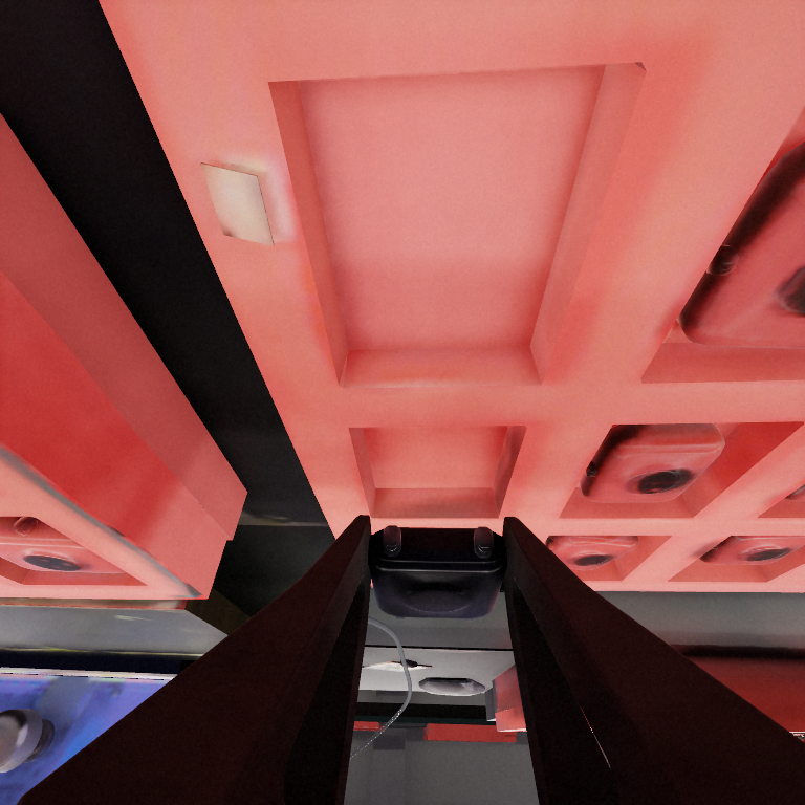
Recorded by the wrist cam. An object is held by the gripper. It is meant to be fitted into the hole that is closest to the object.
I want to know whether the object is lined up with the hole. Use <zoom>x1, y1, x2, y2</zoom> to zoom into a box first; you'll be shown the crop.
<zoom>260, 380, 600, 720</zoom>
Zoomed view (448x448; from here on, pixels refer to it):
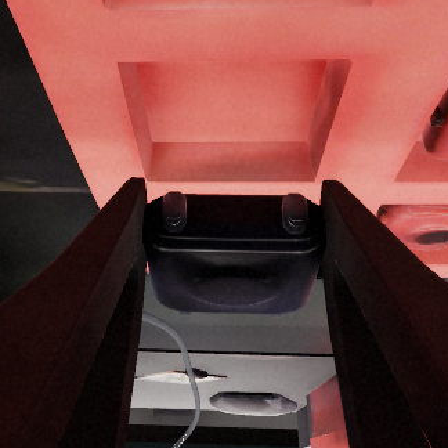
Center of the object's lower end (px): (231,239)
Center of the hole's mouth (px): (231,131)
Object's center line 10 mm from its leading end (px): (232,289)
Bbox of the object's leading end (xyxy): [140, 189, 328, 278]
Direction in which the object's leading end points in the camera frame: [0.04, -0.72, 0.70]
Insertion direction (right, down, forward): [0.02, -0.78, 0.63]
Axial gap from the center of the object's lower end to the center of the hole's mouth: 27.5 mm
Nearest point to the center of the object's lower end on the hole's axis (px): (234,245)
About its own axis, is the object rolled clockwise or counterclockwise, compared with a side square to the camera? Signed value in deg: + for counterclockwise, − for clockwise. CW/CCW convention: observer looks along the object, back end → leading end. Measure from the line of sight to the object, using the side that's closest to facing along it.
-1
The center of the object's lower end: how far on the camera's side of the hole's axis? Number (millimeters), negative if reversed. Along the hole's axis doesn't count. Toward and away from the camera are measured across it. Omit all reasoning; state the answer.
3.8
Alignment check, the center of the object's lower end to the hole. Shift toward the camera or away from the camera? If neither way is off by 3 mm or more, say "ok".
Away
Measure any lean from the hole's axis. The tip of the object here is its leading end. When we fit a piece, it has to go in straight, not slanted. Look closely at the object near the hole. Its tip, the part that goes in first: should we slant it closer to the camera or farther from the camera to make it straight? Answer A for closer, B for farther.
A
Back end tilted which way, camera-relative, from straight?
Toward the camera.
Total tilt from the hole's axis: 6 degrees
